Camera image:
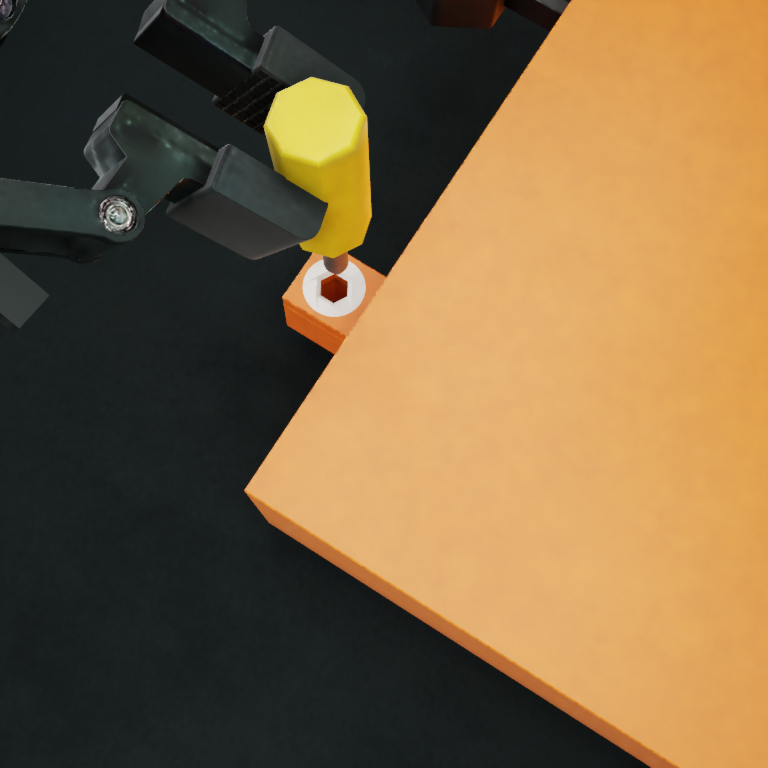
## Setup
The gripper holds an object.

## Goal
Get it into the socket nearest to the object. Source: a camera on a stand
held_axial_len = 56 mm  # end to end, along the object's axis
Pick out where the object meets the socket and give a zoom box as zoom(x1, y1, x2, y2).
zoom(230, 200, 480, 450)
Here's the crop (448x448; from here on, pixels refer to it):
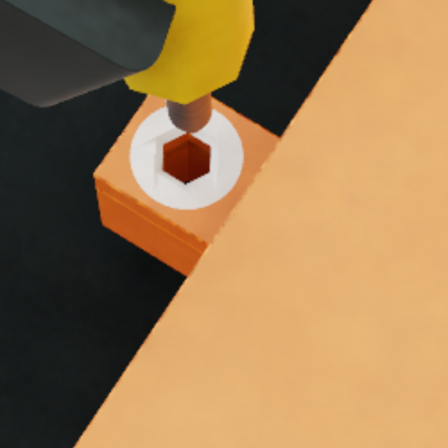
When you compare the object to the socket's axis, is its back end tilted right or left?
left
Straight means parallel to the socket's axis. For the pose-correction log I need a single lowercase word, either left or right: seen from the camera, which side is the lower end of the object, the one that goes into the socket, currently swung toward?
right
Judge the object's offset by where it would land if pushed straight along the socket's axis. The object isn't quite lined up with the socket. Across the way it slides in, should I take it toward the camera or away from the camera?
away
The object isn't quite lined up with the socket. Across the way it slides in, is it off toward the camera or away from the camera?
toward
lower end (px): (192, 124)
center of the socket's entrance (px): (186, 155)
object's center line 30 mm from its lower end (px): (174, 3)
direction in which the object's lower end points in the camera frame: [0.01, 0.27, 0.96]
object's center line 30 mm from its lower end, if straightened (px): (193, 9)
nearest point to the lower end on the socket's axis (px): (186, 71)
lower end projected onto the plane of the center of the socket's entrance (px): (191, 202)
